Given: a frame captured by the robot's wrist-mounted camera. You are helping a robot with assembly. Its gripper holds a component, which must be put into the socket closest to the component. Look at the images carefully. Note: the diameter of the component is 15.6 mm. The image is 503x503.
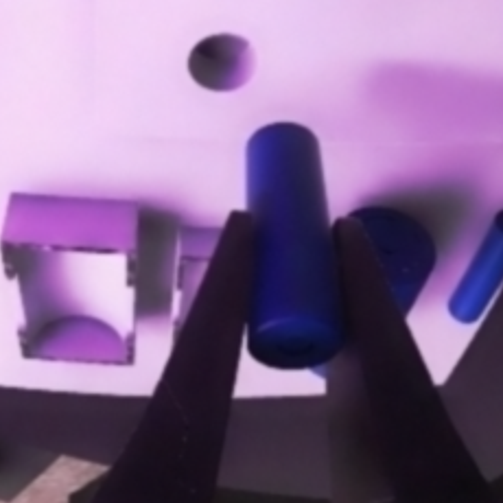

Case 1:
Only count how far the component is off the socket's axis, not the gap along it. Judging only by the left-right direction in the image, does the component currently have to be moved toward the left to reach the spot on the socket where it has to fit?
Yes
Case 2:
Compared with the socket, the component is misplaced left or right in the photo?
Right
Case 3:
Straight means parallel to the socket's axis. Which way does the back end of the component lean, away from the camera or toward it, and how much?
Toward the camera, 2 degrees.
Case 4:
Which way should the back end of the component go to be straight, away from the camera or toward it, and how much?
Away from the camera, 2 degrees.
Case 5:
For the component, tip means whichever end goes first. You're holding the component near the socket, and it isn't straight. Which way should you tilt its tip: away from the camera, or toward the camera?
toward
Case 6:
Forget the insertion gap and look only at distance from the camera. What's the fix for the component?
Move it toward the camera.
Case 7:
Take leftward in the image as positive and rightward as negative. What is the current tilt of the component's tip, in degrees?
-4°
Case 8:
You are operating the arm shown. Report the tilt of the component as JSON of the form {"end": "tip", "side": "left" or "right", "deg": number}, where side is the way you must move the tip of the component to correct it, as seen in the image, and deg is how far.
{"end": "tip", "side": "left", "deg": 4}
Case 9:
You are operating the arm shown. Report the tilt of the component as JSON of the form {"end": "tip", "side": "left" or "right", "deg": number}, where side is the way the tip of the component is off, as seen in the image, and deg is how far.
{"end": "tip", "side": "right", "deg": 4}
